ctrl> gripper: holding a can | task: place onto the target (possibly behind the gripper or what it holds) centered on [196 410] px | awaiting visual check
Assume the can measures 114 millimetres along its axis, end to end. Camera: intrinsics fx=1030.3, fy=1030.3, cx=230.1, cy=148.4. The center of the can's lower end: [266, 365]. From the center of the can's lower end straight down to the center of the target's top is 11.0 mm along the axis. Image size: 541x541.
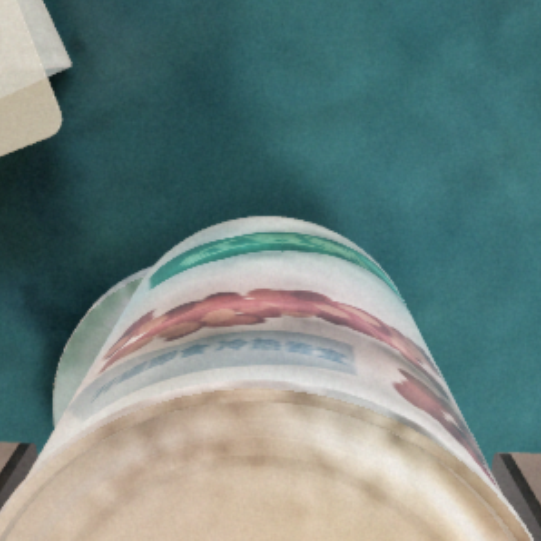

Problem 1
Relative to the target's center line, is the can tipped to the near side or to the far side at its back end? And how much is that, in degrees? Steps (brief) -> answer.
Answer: Leading end at [266, 365]
50 mm back along its center line: [265, 454]
If it were straight, that would be at [266, 457]
The difference has a component of 2.8 px to the near side
At about 5.81 px/mm, that's 2.8 / 5.81 = 0.5 mm
Its back end leans asin(0.5 / 50) = 1° that way, so its leading end points to the far side
Answer: 1 degree to the near side

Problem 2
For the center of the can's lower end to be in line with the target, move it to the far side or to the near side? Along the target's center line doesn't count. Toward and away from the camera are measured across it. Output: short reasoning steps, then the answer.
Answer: Leading end at [266, 365], target at [196, 410]
Gap along the axis ≈ 11.0 mm
Pushed straight on, it lands at [266, 350]
Its miss has a component of 67.1 px to the near side
Scale that way ≈ 4.3 px/mm
Offset = 67.1 / 4.3 = 15.6 mm
Answer: Far side

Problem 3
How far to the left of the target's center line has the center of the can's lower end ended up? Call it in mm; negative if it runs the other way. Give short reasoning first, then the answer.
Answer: Leading end at [266, 365], target at [196, 410]
Gap along the axis ≈ 11.0 mm
Pushed straight on, it lands at [266, 350]
Its miss has a component of 62.9 px right
Scale that way ≈ 4.42 px/mm
Offset = 62.9 / 4.42 = 14.2 mm
Answer: -14.2
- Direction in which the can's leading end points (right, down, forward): [0.04, -0.09, 1.00]
